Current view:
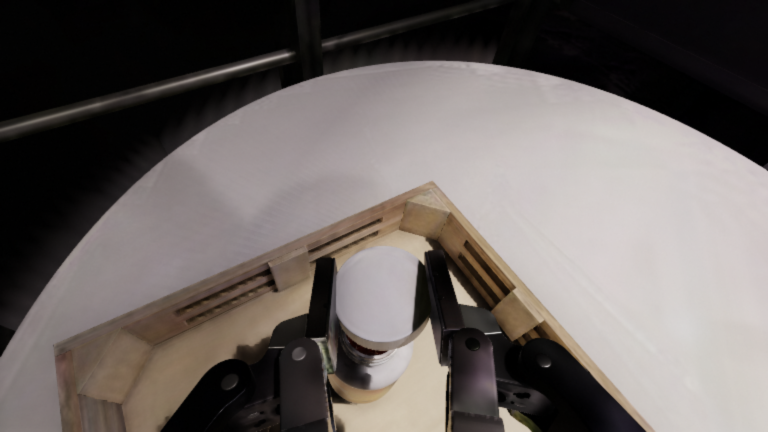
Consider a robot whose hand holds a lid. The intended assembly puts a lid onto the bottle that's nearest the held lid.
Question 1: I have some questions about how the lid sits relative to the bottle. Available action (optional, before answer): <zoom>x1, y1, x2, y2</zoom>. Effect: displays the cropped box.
<zoom>270, 192, 510, 432</zoom>
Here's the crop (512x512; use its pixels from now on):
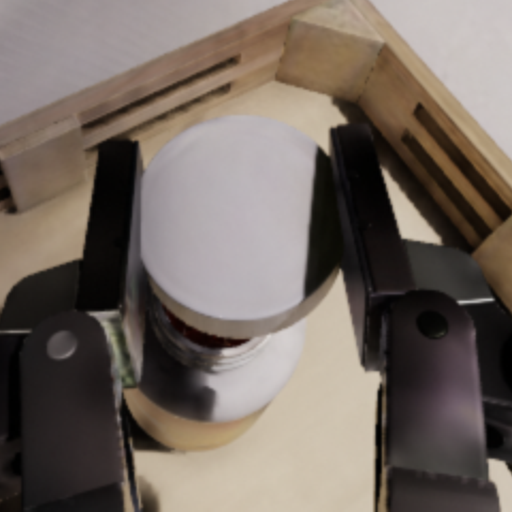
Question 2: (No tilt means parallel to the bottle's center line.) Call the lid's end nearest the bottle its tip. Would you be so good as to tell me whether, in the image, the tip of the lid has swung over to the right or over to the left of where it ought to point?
It has swung 8° over to the right.
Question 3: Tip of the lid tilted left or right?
Right
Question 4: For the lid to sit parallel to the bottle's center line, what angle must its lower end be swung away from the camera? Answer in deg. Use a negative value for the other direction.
-2
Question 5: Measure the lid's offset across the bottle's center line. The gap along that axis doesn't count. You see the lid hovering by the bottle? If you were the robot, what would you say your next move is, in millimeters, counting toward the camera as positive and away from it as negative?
-6 mm
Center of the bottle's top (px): (219, 286)
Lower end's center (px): (241, 231)
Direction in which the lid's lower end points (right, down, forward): [0.03, 0.58, 0.81]
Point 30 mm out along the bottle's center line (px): (230, 245)
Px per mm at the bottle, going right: 3.8
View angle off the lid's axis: 21 degrees
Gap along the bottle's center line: 55 mm
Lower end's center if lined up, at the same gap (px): (242, 199)
